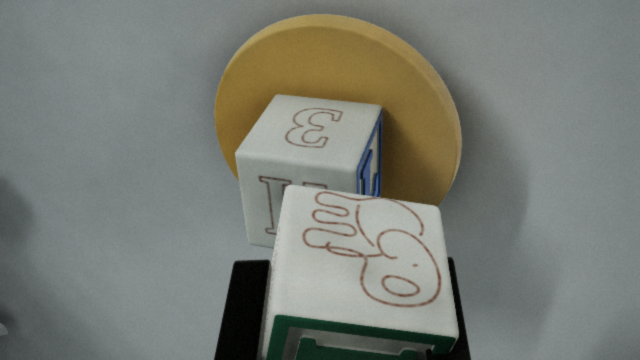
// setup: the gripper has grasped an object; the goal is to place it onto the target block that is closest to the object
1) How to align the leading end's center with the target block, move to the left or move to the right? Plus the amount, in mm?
left, 13.7 mm
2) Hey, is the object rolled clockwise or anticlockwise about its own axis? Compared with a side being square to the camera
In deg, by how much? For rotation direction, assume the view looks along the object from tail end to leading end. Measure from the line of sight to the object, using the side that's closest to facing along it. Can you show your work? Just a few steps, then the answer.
Across its leading end, its midline runs from (276, 234) to (419, 254)
Square to the camera, that would run from (275, 244) to (422, 244)
So it's rolled about 11° clockwise
Answer: clockwise, 11°
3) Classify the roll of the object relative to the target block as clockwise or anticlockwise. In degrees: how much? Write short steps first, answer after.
Across its leading end, its midline runs from (276, 234) to (419, 254)
Matched to the target block, that would run from (276, 245) to (422, 243)
So it's rolled about 13° clockwise
Answer: clockwise, 13°
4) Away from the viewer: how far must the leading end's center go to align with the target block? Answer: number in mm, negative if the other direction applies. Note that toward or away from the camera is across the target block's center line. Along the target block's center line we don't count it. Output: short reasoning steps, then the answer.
Leading end at (348, 244), target block at (297, 210)
Gap along the axis ≈ 19.2 mm
Pushed straight on, it lands at (369, 189)
Its miss has a component of 48.0 px toward the viewer
Scale that way ≈ 3.16 px/mm
Offset = 48.0 / 3.16 = 15.2 mm
Answer: 15.2
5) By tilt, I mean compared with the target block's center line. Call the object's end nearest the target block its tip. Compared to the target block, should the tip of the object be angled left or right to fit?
Right.
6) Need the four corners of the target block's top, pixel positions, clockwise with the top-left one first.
(232, 151), (356, 168), (357, 265), (246, 246)
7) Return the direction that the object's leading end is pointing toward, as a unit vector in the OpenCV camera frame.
[0.03, -0.66, 0.75]
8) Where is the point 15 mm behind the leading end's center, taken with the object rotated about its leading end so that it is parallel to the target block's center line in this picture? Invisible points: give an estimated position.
(329, 297)
